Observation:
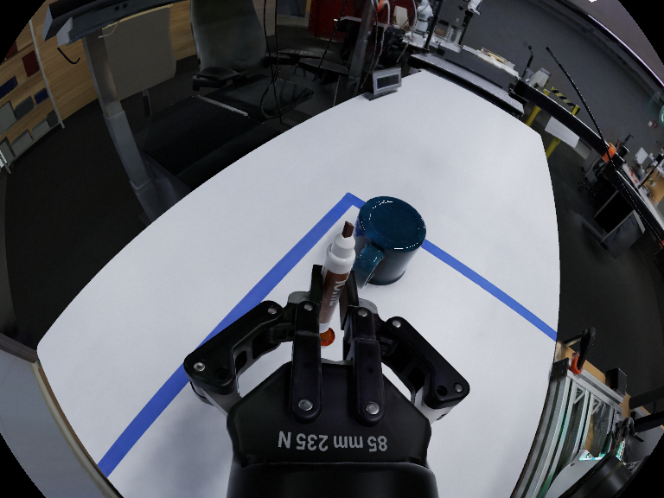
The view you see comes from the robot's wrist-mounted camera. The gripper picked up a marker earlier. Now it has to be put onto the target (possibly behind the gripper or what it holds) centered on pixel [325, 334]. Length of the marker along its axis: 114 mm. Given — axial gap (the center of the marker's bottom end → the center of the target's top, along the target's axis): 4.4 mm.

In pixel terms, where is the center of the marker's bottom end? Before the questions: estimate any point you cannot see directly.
(319, 323)

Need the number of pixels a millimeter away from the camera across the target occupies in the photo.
1.1

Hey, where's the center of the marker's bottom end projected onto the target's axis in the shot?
(325, 332)

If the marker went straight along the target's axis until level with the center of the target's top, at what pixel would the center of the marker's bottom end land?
(318, 325)

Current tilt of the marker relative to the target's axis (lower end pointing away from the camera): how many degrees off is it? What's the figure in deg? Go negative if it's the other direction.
-9.9

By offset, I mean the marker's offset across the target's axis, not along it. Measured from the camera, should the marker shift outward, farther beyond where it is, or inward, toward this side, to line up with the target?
Inward

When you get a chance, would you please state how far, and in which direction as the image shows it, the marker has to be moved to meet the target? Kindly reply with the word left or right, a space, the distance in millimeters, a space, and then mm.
right 8 mm

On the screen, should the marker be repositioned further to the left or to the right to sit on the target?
It should be repositioned further to the right.
